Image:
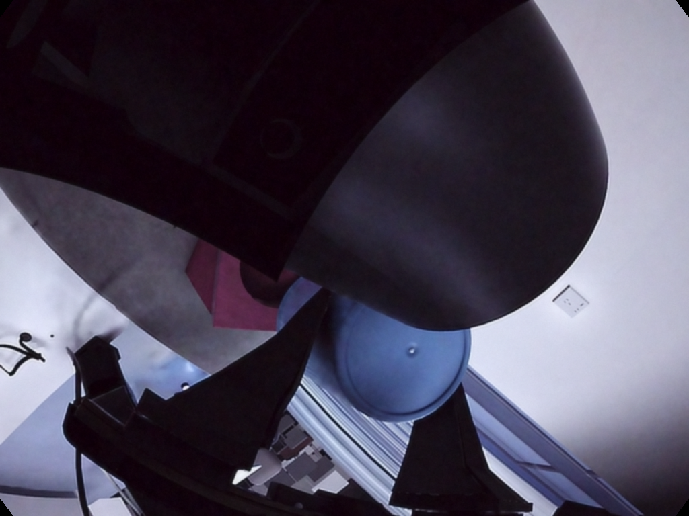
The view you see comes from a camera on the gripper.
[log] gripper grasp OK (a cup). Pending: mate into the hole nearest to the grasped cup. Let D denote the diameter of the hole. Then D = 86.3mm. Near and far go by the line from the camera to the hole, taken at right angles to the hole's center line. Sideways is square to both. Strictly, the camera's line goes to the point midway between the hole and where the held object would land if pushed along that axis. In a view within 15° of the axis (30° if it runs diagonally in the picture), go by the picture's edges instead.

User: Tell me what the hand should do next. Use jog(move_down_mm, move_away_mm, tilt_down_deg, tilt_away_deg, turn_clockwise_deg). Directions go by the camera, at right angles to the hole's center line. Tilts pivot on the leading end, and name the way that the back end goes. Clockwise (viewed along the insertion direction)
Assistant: jog(-23.9, -22.0, 5, 16, 0)
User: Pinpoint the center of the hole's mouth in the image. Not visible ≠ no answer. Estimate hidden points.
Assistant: (281, 266)
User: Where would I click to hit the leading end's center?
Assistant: (336, 325)
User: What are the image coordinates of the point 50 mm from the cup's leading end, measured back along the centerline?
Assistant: (359, 333)
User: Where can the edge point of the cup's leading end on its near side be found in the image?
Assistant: (281, 300)
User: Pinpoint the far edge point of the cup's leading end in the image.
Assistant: (386, 345)
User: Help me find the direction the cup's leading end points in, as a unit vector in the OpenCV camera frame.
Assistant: [-0.27, 0.14, 0.95]
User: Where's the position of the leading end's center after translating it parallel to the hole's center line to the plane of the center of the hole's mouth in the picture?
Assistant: (289, 296)
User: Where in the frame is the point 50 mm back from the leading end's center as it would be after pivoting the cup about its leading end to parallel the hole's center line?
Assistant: (377, 348)
